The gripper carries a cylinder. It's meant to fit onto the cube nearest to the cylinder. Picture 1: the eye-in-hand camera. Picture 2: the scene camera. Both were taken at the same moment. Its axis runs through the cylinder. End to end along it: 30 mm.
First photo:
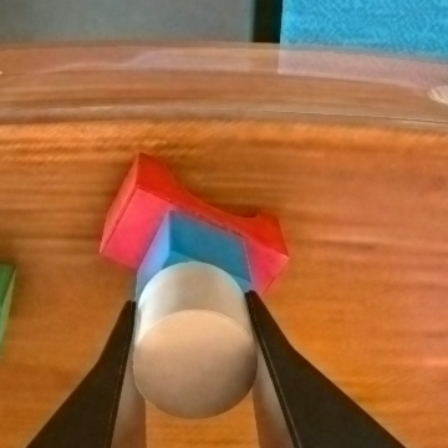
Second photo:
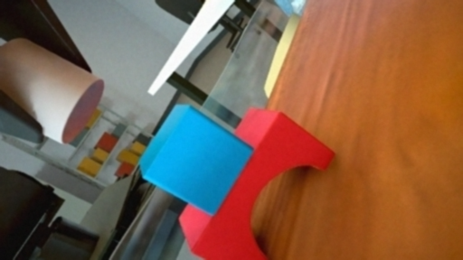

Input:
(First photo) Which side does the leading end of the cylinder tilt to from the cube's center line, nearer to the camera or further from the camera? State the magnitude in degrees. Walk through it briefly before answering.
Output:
If it were straight, the cylinder would be seen about 35° from end-on
It's seen about 25° from end-on
Its back end leans 35 - 25 = 10° nearer to the camera, so its leading end points further from the camera
So: 10° further
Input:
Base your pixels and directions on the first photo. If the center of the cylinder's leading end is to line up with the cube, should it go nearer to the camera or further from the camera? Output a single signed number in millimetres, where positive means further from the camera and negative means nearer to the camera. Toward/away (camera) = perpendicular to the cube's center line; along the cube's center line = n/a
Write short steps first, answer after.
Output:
The first photo: leading end at (192, 311), cube at (192, 303)
The second photo: leading end at (84, 111), cube at (161, 136)
Let g be the gap along the axis, d the offset away from the first photo's camera, and s the offset to the right in the first photo
s ≈ -0.3 mm
In the first photo it looks 2.2 mm out along the axis: 0.57 g + 0.82 d = 2.2
In the second photo it looks 29.5 mm out along the axis: 0.99 g - 0.14 d + 0.07 s = 29.5
Solving: g = 27.5 mm, d = -16.4 mm
So: 16.4
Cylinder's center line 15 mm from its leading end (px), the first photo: (193, 337)
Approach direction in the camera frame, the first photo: [-0.04, -0.61, 0.79]
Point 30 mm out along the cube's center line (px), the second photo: (86, 89)
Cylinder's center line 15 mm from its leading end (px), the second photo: (46, 92)
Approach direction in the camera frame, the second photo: [0.78, 0.53, 0.33]
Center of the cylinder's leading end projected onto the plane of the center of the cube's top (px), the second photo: (147, 148)
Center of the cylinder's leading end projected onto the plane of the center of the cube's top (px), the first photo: (189, 258)
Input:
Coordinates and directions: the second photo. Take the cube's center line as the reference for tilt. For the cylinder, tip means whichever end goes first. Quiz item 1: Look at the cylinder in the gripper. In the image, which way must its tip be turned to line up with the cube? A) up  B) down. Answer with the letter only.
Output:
B
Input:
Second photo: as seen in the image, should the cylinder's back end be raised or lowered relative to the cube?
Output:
it should be raised.
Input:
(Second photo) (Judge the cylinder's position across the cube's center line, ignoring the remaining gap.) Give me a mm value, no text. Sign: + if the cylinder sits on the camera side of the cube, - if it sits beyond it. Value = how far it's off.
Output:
-14.7
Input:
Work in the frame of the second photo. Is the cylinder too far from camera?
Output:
Yes
